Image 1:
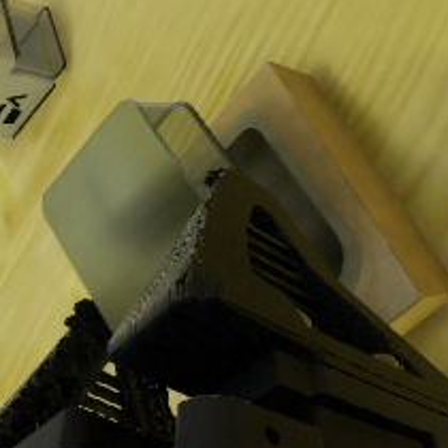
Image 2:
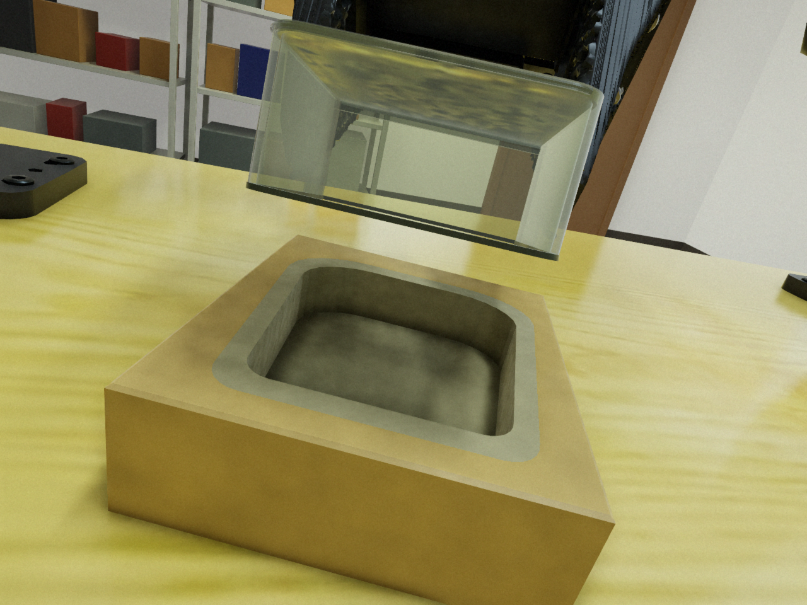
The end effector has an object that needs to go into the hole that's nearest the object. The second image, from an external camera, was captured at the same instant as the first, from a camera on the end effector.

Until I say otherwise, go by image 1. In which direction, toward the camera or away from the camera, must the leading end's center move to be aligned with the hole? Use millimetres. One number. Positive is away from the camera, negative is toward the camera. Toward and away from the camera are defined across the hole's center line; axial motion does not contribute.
-0.3

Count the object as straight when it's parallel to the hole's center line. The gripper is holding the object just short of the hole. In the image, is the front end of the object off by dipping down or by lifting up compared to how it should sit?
up

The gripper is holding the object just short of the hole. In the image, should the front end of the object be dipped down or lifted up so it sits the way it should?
down

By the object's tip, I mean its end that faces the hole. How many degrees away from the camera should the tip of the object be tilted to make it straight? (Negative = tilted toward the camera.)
-8.7°

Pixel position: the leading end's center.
[188, 227]

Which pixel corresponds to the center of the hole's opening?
[246, 243]

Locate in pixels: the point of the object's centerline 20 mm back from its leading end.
[142, 238]

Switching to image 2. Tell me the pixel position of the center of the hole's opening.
[399, 329]

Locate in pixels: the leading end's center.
[411, 222]

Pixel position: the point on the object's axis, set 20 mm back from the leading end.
[435, 119]

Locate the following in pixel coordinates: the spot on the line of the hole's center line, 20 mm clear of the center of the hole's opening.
[418, 245]

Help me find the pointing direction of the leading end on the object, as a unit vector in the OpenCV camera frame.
[-0.22, 0.96, 0.18]

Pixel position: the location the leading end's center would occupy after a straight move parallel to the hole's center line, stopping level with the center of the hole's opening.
[386, 333]

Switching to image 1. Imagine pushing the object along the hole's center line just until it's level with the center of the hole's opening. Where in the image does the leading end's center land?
[245, 230]

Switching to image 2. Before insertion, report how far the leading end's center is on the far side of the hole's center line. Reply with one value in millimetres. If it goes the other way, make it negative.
-3.4

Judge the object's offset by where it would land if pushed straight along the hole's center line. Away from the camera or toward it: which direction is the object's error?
Toward the camera.
